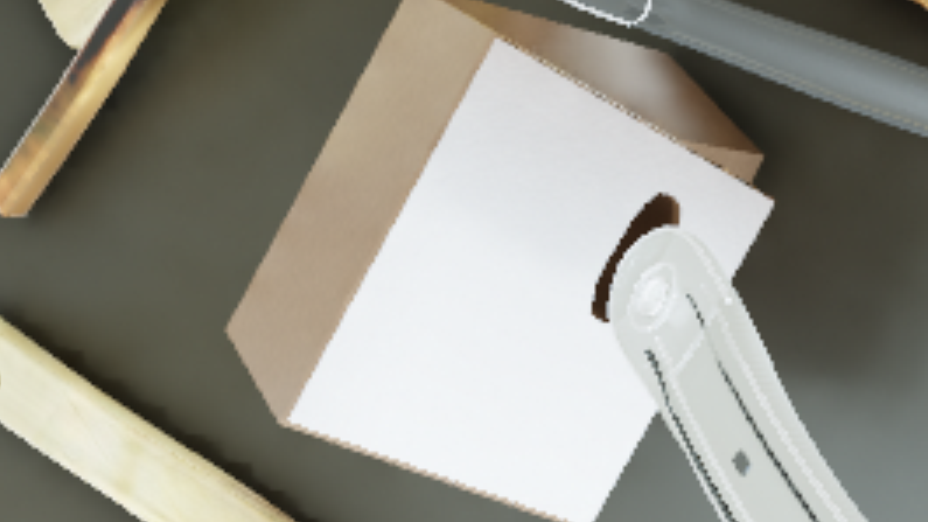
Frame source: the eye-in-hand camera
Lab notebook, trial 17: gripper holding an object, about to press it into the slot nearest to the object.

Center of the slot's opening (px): [635, 258]
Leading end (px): [635, 256]
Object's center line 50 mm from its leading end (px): [738, 416]
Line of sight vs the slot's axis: 28°
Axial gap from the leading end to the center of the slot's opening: 6 mm
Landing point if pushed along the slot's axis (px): [621, 245]
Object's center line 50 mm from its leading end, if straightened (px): [764, 357]
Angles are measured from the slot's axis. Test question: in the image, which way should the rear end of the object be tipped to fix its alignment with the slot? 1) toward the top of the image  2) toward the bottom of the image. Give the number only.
1
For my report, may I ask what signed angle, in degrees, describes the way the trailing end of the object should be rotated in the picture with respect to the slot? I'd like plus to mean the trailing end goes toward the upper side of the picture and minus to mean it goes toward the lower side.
+10°
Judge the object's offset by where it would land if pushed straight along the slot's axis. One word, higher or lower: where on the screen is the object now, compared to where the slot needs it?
higher
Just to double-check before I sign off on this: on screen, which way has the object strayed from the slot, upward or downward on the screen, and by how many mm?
Upward, 3 mm
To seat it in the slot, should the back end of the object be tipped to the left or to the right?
right
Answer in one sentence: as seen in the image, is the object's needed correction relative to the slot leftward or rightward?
Its needed correction is rightward.
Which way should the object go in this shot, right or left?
It should go right.
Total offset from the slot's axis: 4 mm
